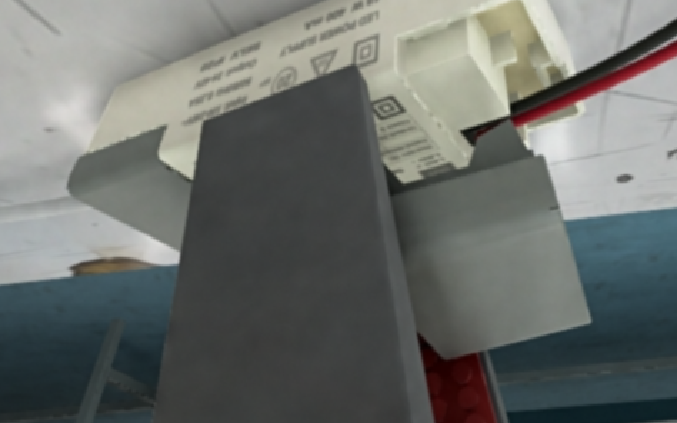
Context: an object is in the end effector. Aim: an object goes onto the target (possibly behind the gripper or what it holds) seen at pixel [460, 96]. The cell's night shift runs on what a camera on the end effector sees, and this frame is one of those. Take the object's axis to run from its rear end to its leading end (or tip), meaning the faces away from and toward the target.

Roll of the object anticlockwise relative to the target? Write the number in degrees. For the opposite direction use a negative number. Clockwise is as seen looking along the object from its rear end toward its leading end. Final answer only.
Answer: -11

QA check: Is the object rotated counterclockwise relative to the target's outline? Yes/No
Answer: No

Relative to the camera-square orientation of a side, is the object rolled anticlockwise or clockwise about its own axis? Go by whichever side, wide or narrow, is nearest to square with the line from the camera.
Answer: Anticlockwise

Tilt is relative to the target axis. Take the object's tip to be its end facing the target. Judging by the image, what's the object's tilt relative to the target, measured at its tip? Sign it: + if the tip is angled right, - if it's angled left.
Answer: -5°

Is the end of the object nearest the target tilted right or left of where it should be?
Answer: left

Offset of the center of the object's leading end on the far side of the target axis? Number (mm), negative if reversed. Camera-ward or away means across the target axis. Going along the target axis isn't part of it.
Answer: 0.6

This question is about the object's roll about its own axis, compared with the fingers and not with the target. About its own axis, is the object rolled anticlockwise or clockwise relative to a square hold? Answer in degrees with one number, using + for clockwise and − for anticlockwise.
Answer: 0

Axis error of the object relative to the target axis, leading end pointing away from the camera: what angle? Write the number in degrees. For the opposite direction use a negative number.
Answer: 2

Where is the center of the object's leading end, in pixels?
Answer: (466, 197)

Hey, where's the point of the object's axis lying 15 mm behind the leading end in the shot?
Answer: (482, 290)

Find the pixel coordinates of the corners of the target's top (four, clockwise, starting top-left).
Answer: (403, 76), (469, 52), (512, 114), (453, 133)

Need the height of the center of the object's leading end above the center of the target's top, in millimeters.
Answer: 20.4 mm

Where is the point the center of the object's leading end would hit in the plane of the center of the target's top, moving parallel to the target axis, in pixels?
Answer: (459, 98)
